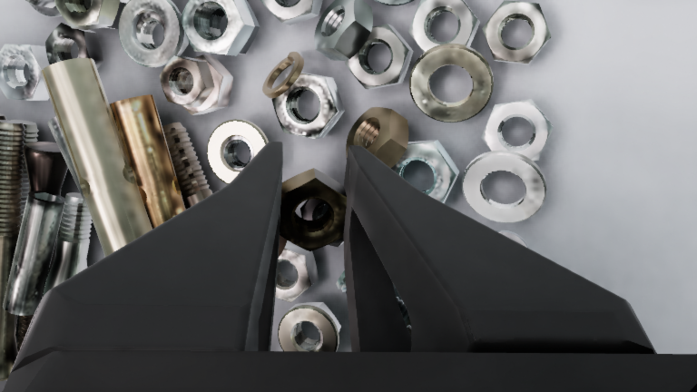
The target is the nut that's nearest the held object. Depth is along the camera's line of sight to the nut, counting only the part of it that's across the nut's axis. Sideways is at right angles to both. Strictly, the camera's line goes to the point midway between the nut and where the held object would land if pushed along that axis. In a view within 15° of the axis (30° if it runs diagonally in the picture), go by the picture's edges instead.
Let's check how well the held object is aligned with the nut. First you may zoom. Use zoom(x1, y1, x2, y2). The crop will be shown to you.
zoom(230, 120, 410, 300)
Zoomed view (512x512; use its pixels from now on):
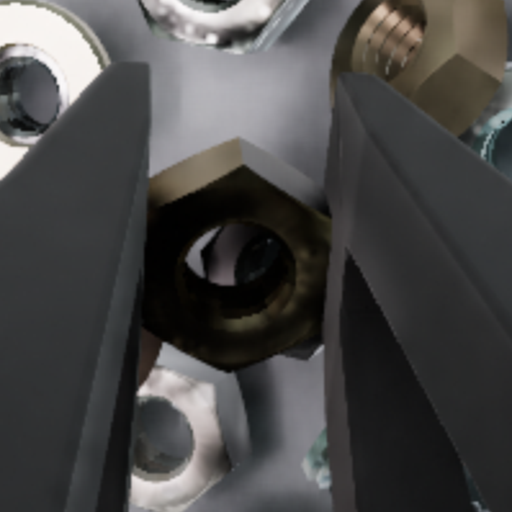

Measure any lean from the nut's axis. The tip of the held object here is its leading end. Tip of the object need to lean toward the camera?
Yes

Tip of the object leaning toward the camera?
No

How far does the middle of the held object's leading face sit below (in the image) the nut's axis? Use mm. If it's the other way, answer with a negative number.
-5

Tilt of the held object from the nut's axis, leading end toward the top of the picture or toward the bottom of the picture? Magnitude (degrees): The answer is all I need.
23° up

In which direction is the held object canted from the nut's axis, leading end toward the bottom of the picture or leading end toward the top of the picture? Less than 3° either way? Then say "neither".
up
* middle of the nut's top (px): (279, 278)
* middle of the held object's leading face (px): (230, 236)
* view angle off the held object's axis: 24°
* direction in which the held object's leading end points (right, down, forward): [-0.11, -0.39, 0.91]
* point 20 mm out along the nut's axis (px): (187, 332)
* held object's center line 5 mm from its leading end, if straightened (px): (207, 247)
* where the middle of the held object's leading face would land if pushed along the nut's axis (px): (256, 223)
